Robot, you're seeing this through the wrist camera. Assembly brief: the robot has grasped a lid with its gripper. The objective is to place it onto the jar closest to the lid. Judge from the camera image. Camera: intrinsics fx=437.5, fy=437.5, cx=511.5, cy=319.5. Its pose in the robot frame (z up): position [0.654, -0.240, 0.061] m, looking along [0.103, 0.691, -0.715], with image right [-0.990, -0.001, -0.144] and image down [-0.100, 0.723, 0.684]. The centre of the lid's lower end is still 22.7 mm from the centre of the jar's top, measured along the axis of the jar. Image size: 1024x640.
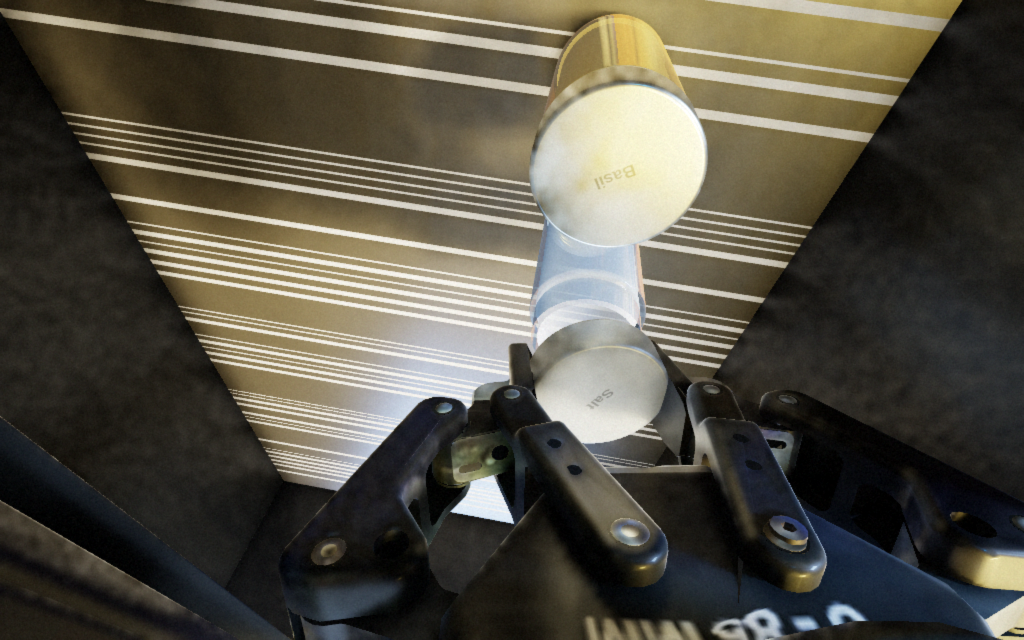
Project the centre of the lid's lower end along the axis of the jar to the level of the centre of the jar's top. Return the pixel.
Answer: [592, 325]

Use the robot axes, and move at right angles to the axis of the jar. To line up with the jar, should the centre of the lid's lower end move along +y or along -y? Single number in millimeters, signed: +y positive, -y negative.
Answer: -2.8

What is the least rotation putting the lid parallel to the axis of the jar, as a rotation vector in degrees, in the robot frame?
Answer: [-9, 11, 0]

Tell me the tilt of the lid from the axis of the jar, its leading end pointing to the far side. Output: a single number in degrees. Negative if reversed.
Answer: 8

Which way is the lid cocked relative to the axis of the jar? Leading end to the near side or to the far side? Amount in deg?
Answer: 8° to the far side

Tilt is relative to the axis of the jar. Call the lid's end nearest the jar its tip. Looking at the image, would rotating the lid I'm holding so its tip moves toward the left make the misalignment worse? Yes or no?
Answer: Yes

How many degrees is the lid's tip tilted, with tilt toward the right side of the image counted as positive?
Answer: -11°

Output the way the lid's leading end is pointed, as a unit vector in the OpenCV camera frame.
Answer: [-0.04, -0.57, 0.82]

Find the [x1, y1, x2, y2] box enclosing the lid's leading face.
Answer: [527, 318, 657, 416]

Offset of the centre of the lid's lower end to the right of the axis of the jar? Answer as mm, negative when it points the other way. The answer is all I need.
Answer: 2.5

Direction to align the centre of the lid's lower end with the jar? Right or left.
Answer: Left

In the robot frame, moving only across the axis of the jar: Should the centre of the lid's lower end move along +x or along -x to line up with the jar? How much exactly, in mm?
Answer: 2.8 mm +x

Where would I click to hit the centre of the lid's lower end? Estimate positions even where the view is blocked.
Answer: [592, 371]

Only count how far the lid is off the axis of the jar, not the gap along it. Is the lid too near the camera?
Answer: No

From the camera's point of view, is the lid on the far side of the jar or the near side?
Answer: The far side

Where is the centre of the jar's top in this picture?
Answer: [586, 319]

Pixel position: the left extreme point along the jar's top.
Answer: [530, 317]

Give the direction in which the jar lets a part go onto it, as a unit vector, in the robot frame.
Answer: [0.00, 0.00, -1.00]

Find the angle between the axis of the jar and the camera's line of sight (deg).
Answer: 43

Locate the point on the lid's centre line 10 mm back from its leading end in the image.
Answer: [597, 392]
